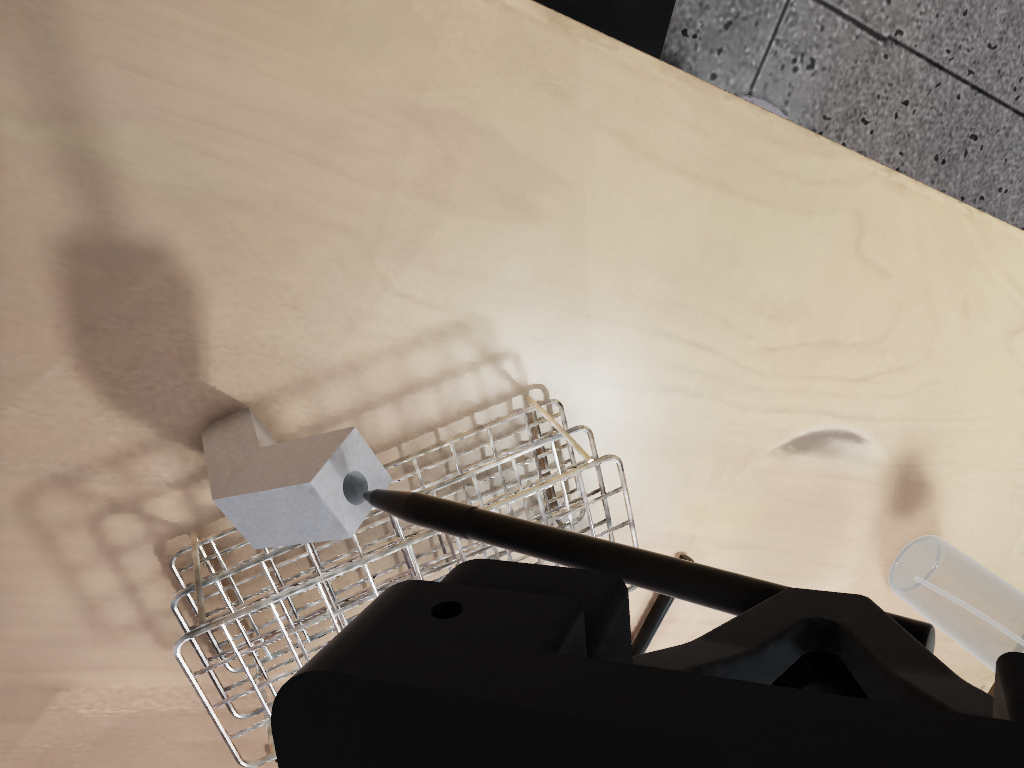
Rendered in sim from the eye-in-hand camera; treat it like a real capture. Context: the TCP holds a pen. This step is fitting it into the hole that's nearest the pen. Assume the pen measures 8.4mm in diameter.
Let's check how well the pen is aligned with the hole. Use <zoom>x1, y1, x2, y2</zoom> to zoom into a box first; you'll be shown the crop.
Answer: <zoom>310, 440, 450, 580</zoom>
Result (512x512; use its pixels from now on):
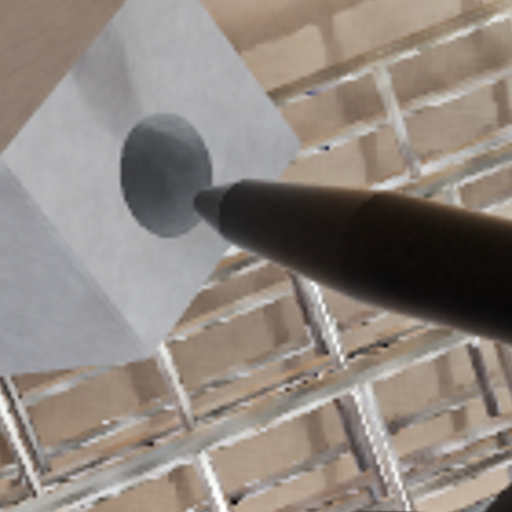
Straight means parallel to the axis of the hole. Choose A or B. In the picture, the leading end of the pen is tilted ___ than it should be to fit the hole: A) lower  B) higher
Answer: B
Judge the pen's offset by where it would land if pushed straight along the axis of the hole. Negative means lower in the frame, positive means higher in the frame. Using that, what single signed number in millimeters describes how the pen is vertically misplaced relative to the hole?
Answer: -2.4 mm
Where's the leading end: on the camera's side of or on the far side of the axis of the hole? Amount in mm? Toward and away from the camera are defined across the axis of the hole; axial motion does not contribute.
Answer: Camera's side, 0.9 mm
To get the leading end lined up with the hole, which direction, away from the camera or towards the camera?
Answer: Away
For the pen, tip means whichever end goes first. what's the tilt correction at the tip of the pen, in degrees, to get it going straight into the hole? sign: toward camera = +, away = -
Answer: +4.8°
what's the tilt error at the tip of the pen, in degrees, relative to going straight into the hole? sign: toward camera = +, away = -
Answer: -4.8°
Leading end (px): (200, 201)
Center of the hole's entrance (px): (167, 174)
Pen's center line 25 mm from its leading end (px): (432, 264)
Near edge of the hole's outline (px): (119, 182)
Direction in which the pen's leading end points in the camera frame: [-0.76, -0.09, 0.64]
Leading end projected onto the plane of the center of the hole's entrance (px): (163, 207)
